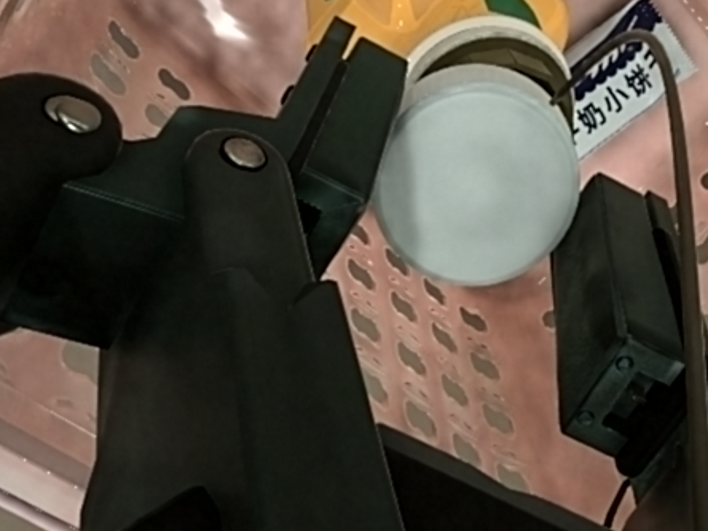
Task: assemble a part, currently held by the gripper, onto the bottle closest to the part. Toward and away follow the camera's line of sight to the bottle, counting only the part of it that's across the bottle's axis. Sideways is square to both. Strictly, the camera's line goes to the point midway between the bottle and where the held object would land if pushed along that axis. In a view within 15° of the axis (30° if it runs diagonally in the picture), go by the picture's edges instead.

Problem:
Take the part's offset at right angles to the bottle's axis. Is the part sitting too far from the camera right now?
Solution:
No
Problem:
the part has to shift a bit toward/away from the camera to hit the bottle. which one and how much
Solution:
away, 3.9 mm
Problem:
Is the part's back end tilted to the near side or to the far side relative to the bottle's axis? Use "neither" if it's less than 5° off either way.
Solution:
Near side
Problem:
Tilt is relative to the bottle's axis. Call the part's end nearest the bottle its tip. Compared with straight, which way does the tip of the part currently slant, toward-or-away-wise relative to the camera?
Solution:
Away from the camera
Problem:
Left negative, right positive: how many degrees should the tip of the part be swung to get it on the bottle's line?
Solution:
-5°
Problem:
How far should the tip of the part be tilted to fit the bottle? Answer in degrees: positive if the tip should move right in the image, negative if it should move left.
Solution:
-5°
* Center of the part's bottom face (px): (473, 162)
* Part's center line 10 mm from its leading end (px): (476, 181)
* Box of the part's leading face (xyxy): [371, 64, 573, 259]
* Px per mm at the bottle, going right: 4.9
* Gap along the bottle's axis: 9.7 mm
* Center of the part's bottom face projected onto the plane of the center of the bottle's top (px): (462, 138)
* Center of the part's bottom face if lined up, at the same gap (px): (512, 161)
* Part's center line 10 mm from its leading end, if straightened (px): (486, 190)
